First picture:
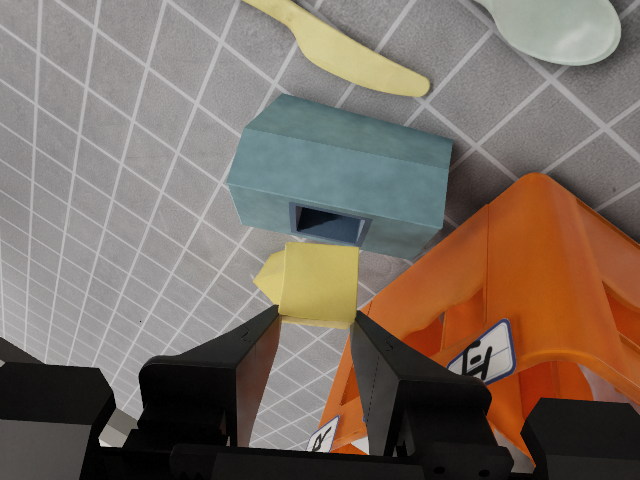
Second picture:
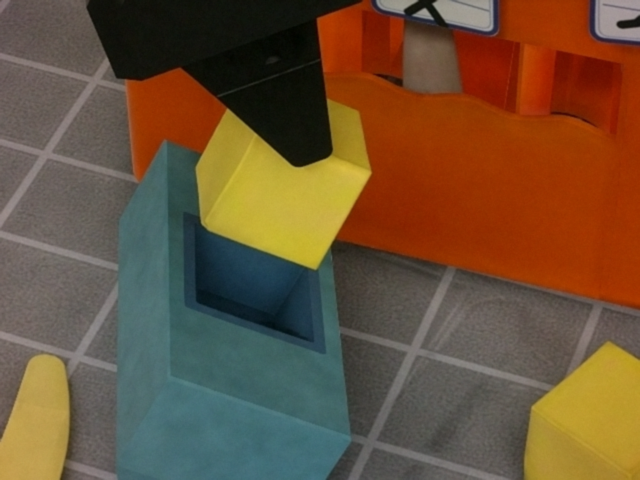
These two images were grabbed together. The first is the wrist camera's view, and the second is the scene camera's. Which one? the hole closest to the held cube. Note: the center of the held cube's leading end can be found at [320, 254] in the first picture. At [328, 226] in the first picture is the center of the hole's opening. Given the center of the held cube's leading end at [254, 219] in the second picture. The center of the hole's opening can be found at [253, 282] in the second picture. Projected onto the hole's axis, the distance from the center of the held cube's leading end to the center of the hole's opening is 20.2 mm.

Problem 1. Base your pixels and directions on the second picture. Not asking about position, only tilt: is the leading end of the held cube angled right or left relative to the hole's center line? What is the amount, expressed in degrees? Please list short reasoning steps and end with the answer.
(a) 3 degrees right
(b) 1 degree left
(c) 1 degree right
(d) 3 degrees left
Leading end at [254, 219]
10 mm back along its center line: [270, 189]
If it were straight, that would be at [270, 192]
The difference has a component of 1.9 px left
At about 3.71 px/mm, that's 1.9 / 3.71 = 0.5 mm
Its rear end leans asin(0.5 / 10) = 3° that way, so its leading end points right
Answer: a

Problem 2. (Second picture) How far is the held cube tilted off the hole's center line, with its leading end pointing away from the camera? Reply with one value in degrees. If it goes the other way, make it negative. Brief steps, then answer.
If it were straight, the held cube would be seen about 58° from end-on
It's seen about 66° from end-on
Its rear end leans 66 - 58 = 8° farther from the camera, so its leading end points closer to the camera
Answer: -8

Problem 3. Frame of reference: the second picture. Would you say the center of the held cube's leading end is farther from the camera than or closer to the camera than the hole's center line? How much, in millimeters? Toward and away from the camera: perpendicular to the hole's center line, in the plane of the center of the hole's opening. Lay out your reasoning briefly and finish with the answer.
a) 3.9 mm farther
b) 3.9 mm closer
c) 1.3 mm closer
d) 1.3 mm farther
The second picture: leading end at [254, 219], hole at [253, 282]
The first picture: leading end at [320, 254], hole at [328, 226]
Let g be the gap along the axis, d the offset away from the second picture's camera, and s the offset to the right in the second picture
s ≈ -8.7 mm
In the second picture it looks 14.7 mm out along the axis: 0.84 g + 0.55 d = 14.7
In the first picture it looks -0.8 mm across the axis (right is positive): 0.94 d - 0.33 s = -0.8
Solving: g = 20.1 mm, d = -3.9 mm
Answer: b

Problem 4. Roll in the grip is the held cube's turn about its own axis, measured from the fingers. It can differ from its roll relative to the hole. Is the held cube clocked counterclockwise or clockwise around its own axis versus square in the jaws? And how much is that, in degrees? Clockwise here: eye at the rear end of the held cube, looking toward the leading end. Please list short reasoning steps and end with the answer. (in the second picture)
Across its leading end, its midline runs from [197, 197] to [310, 240]
Square in the fingers, that would run from [197, 198] to [310, 239]
So it's rolled about 2° clockwise
Answer: 2 degrees clockwise

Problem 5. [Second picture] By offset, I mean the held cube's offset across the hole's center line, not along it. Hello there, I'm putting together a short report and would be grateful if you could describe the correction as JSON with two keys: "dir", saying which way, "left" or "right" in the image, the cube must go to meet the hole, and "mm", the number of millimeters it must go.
{"dir": "right", "mm": 8.7}

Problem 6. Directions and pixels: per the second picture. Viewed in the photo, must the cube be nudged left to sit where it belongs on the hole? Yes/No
No
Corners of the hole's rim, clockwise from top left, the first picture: [295, 205], [365, 220], [356, 244], [296, 231]
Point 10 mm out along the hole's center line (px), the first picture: [324, 243]
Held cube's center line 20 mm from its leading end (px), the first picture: [317, 293]
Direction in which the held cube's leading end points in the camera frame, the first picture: [0.06, -0.94, 0.35]
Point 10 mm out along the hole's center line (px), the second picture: [269, 256]
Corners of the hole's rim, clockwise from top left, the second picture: [193, 221], [307, 263], [314, 344], [195, 302]
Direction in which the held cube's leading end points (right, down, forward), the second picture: [-0.44, 0.81, 0.40]
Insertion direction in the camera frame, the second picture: [-0.45, 0.72, 0.52]
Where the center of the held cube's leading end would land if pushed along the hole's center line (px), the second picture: [222, 272]
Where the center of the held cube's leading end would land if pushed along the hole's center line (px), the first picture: [328, 219]

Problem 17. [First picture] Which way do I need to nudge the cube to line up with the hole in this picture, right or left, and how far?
Right, 0.8 mm

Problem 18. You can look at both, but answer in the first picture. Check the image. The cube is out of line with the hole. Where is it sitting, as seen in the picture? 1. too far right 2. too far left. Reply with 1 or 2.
2
